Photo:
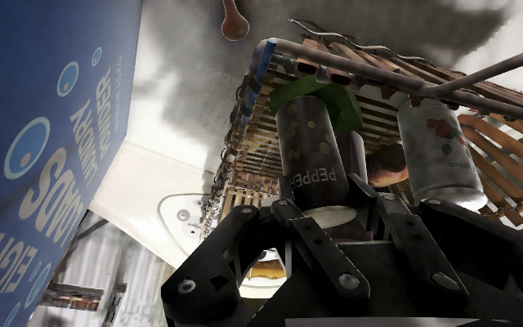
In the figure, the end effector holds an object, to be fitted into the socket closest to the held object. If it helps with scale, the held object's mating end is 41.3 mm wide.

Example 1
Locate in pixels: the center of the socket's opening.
[317, 118]
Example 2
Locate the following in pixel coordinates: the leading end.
[300, 112]
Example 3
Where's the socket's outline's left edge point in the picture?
[293, 119]
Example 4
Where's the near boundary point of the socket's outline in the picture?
[319, 100]
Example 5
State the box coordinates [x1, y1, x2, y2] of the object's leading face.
[275, 94, 325, 128]
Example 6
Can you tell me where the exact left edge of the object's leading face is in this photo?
[275, 117]
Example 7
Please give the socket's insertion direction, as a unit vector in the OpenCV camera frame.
[0.12, -0.84, 0.52]
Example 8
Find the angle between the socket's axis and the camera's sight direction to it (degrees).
47
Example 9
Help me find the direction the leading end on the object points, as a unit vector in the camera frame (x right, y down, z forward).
[-0.09, -0.86, 0.50]
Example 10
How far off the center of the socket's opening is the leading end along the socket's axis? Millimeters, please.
9 mm
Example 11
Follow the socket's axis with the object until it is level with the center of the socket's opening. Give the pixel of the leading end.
[300, 104]
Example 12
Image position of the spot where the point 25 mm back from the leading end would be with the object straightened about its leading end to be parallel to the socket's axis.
[299, 136]
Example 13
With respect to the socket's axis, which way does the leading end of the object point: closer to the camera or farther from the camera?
Closer
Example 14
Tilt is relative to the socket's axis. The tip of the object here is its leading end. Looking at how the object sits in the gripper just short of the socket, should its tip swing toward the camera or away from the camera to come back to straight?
Its tip should swing 3° away from the camera.
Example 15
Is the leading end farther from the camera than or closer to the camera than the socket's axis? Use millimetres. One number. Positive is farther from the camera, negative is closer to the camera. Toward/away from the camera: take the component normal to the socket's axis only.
-17
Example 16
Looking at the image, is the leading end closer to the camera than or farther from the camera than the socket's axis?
Closer
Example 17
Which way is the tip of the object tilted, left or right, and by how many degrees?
Left, 12 degrees
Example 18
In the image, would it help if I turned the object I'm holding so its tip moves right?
Yes
